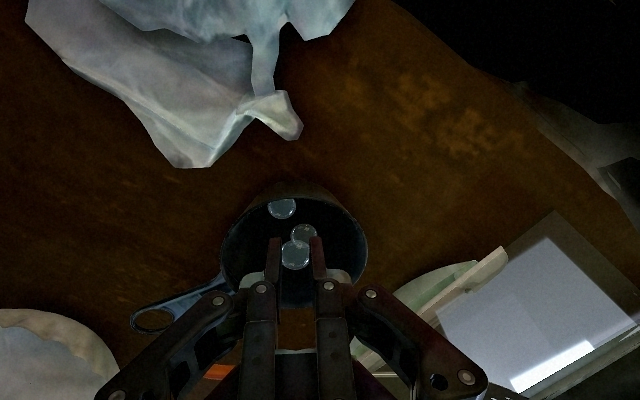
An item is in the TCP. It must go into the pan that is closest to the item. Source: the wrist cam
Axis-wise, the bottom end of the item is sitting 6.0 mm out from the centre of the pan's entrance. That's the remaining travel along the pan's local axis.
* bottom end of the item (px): [295, 251]
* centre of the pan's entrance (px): [294, 258]
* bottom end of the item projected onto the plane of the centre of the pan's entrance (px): [295, 245]
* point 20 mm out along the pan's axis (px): [294, 281]

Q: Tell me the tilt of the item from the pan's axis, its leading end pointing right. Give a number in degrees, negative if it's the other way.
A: 0

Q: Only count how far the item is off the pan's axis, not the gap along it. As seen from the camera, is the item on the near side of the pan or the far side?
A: near
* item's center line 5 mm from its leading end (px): [295, 256]
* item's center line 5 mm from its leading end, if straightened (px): [295, 256]
